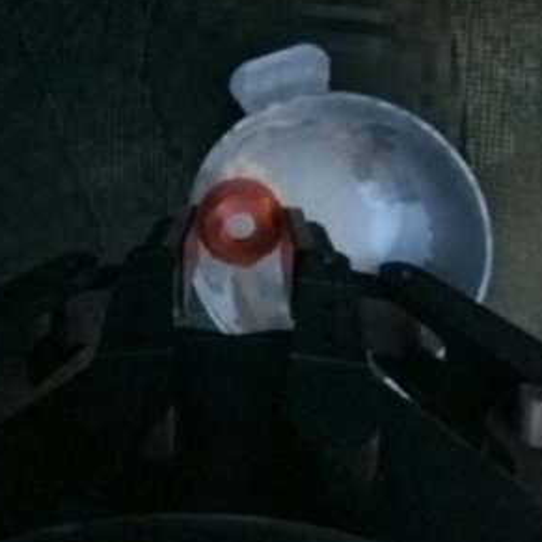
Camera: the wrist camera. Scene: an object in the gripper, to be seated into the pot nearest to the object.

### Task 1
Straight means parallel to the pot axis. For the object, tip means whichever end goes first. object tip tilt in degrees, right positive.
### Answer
-10

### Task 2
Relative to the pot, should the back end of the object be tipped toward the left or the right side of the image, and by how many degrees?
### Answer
Toward the left side, 10 degrees

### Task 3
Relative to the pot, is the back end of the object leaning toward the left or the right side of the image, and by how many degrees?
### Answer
Toward the right side, 10 degrees

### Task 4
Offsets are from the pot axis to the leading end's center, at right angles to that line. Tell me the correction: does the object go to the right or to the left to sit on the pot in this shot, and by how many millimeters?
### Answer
To the right, 33.6 millimeters
